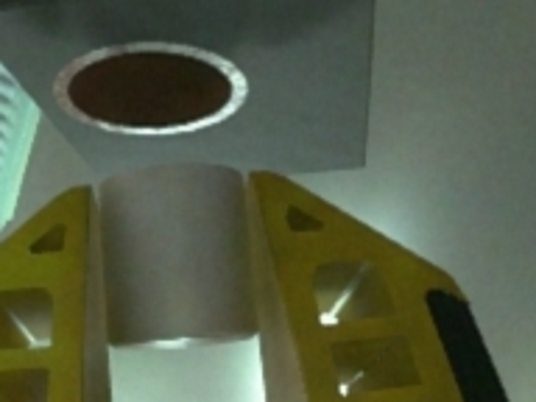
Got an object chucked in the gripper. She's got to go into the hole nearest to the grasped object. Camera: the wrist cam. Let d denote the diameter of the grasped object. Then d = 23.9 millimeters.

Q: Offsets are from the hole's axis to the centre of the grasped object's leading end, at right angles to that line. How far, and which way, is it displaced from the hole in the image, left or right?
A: 3 mm right
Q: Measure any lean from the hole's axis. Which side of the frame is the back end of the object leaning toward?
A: Right
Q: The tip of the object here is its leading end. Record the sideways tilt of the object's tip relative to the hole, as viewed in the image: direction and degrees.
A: Left, 3°
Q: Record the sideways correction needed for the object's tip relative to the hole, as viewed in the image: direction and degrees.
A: Right, 3°
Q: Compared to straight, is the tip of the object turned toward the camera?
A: Yes
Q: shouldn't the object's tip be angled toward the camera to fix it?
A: no
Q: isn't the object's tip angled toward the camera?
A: yes
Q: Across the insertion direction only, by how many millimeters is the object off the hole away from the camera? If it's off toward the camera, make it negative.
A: +3 mm
